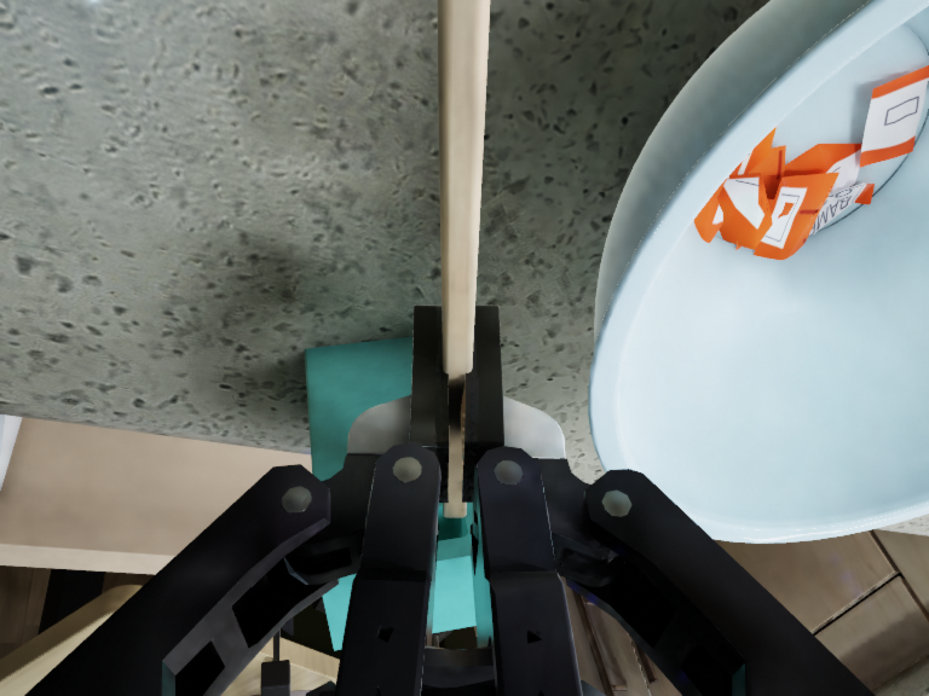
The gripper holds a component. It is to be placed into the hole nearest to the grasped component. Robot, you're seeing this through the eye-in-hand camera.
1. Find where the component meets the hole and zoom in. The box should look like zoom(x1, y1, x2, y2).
zoom(370, 430, 540, 600)
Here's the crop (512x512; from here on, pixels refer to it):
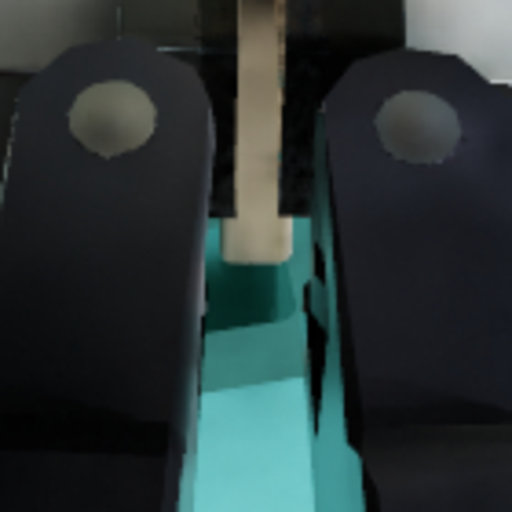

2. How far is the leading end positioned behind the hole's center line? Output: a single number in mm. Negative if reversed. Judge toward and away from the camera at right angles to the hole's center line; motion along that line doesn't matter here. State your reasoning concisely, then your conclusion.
Leading end at (255, 233), hole at (229, 276)
Gap along the axis ≈ 4.6 mm
Pushed straight in, it lands at (254, 262)
Its miss has a component of 14.4 px away from the viewer
Scale that way ≈ 9.58 px/mm
Offset = 14.4 / 9.58 = 1.5 mm
Final answer: 1.5

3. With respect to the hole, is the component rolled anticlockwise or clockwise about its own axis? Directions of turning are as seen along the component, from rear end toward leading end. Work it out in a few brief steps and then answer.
Across its leading end, its midline runs from (219, 233) to (290, 232)
Matched to the hole, that would run from (220, 238) to (290, 227)
So it's rolled about 10° clockwise
Final answer: clockwise

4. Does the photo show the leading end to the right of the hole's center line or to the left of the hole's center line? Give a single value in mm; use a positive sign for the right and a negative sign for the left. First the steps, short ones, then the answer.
Leading end at (255, 233), hole at (229, 276)
Gap along the axis ≈ 4.6 mm
Pushed straight in, it lands at (254, 262)
Its miss has a component of 24.2 px to the right
Scale that way ≈ 11.24 px/mm
Offset = 24.2 / 11.24 = 2.2 mm
Final answer: 2.2

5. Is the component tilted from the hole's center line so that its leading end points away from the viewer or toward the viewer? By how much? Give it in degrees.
away, 7°
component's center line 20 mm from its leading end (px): (257, 119)
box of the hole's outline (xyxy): [162, 218, 299, 337]
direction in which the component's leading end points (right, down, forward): [-0.02, 0.63, 0.78]
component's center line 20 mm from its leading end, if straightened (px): (259, 94)
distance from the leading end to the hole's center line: 2.6 mm
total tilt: 7°
